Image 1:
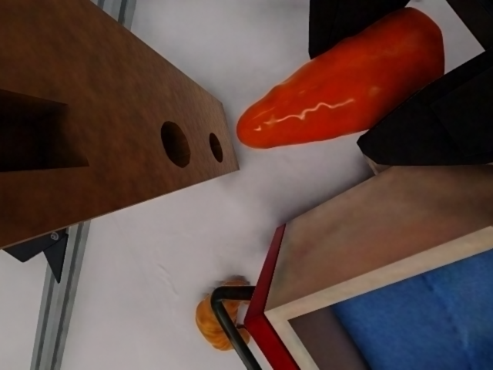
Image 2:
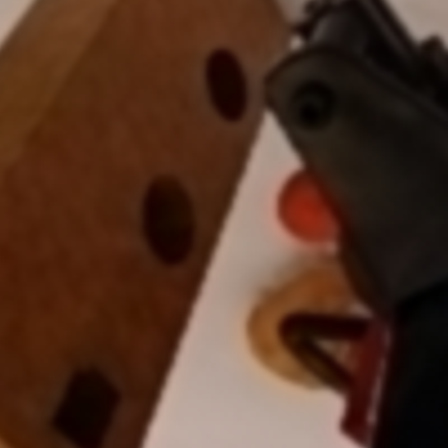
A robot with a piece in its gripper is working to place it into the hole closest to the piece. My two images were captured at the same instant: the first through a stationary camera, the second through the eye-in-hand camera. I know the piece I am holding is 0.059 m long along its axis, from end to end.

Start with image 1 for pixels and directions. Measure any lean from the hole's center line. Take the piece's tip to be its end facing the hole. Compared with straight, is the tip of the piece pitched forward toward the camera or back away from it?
The tip is pitched forward toward the camera.
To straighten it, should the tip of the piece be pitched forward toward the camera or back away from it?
The tip should be pitched back away from the camera.
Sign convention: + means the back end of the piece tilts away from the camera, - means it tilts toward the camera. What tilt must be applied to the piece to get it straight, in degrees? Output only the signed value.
-7
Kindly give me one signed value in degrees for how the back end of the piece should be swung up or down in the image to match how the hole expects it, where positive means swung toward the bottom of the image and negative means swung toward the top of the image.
+5°
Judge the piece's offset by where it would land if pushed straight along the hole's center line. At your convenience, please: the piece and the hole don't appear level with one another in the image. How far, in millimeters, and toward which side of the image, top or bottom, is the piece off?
Toward the bottom, 4.0 mm
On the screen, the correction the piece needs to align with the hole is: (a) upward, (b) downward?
(a) upward
